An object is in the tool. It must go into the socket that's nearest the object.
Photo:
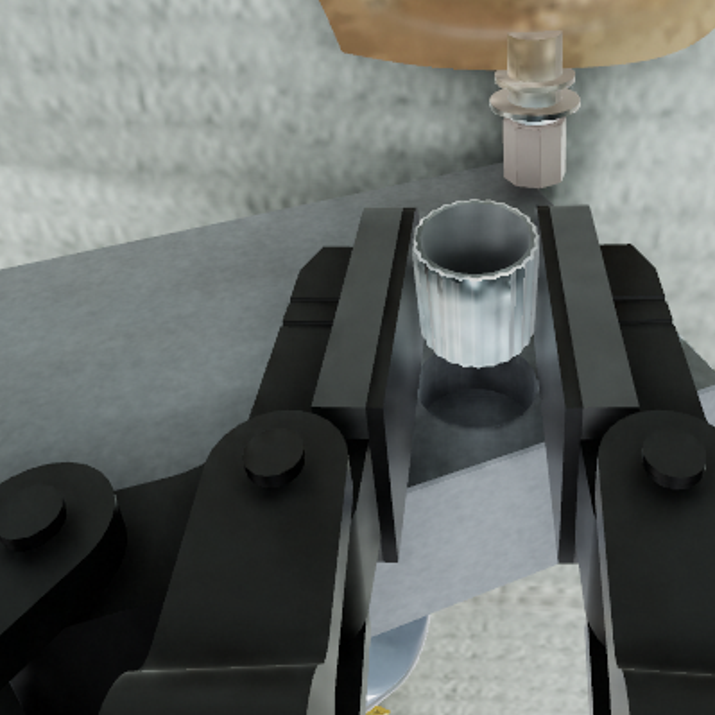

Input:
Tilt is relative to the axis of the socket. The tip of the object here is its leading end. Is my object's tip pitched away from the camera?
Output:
Yes.

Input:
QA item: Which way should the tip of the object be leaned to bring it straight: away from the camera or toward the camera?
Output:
The tip should be leaned 6° toward the camera.
